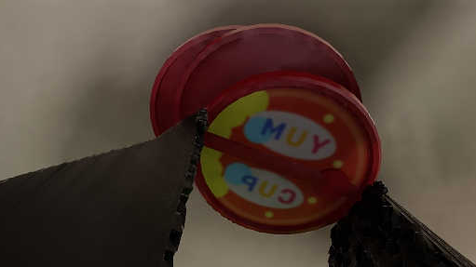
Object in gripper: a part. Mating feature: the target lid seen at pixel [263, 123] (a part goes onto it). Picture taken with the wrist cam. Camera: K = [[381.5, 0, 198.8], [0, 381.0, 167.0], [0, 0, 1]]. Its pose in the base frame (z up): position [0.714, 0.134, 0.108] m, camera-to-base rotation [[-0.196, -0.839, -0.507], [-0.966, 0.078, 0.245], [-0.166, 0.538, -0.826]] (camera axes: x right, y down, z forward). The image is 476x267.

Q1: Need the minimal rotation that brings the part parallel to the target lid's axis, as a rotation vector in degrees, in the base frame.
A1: [0, 1, 0]
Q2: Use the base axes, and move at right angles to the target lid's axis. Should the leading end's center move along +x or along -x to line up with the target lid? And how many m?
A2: +x, 0.0101 m
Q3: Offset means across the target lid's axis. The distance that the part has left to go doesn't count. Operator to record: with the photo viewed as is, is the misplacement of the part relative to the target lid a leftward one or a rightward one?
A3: Rightward
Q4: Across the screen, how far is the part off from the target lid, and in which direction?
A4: 4.6 mm to the right
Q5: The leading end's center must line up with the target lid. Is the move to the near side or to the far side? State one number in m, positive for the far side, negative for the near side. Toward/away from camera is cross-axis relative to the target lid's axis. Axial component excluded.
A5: -0.0096
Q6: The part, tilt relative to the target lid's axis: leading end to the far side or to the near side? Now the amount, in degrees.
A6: Near side, 1°
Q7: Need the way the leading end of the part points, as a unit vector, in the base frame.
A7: [0.02, 0.00, -1.00]
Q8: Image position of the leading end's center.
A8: x=280, y=158
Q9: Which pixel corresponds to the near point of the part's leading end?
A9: x=283, y=70
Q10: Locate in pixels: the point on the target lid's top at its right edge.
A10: x=362, y=122
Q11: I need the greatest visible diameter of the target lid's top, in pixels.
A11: 189 px
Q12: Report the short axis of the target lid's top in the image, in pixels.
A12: 167 px
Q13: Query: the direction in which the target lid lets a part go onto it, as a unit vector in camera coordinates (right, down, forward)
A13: [0.17, -0.54, 0.83]
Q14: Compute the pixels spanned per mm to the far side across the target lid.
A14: 3.4
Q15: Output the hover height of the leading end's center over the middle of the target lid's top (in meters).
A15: 0.0024 m
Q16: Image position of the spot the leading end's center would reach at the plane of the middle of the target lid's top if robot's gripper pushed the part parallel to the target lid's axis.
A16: x=280, y=154
